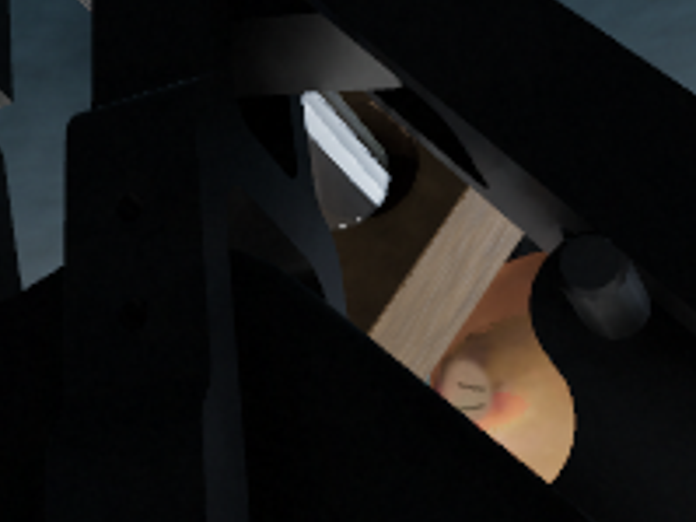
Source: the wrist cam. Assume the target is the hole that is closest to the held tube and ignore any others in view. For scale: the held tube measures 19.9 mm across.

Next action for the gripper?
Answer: Tilt the held tube's tail end 6.0 deg right and 6.9 deg down in the image, pivoting on its leading end. Move the held tube 1.7 mm right and 7.3 mm up in the image. Then guide it straight in.
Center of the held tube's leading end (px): (337, 178)
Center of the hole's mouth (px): (358, 159)
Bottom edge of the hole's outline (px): (363, 219)
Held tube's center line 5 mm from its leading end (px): (328, 168)
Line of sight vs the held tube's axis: 28.3 deg
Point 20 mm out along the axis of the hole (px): (335, 130)
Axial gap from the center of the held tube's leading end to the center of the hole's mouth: 14.2 mm
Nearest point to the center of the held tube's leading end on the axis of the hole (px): (342, 138)
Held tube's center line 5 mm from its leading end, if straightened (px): (331, 171)
